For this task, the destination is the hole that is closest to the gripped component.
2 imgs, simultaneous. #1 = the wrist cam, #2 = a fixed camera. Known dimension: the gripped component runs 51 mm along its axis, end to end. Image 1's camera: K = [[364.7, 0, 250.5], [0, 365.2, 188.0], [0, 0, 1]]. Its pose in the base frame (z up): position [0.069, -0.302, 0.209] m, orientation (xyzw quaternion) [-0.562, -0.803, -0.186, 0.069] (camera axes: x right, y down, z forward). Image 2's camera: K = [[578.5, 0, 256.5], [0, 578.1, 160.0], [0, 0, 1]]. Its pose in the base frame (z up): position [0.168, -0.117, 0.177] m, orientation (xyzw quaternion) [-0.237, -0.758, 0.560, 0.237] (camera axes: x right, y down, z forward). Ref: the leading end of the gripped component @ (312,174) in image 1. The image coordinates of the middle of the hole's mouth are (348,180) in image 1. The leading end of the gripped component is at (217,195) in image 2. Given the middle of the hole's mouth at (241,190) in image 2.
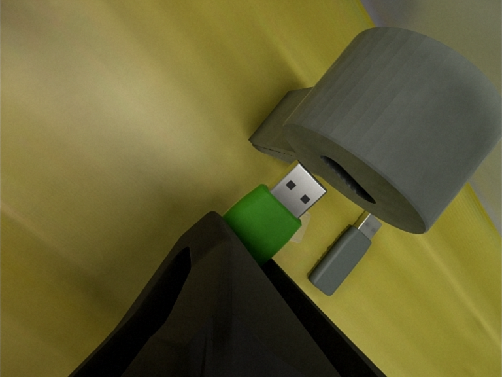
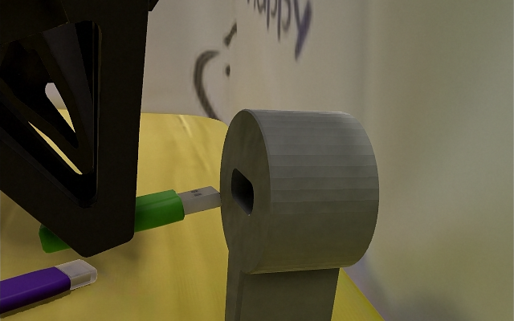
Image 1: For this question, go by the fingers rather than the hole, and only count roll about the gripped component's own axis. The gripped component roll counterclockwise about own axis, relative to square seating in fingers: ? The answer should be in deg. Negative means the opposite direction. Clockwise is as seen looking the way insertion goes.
9
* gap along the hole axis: 5 mm
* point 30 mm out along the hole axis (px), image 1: (279,264)
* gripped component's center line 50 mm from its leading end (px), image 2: (44,236)
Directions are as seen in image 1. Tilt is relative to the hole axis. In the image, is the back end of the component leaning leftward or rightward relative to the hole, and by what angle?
Leftward, 8°
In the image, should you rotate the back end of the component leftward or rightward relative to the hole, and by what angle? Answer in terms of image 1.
Rightward, 8°
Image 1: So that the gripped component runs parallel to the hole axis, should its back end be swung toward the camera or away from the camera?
toward
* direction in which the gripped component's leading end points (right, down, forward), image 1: [0.71, -0.68, -0.17]
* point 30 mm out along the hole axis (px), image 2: (136,192)
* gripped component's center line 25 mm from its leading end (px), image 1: (248,234)
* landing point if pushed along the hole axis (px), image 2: (233,195)
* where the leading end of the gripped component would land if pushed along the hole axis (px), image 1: (324,160)
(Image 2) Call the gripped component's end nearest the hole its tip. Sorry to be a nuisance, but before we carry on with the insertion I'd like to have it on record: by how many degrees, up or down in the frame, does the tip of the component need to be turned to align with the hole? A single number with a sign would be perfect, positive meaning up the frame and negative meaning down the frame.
-12°
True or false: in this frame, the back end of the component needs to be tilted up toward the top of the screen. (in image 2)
True
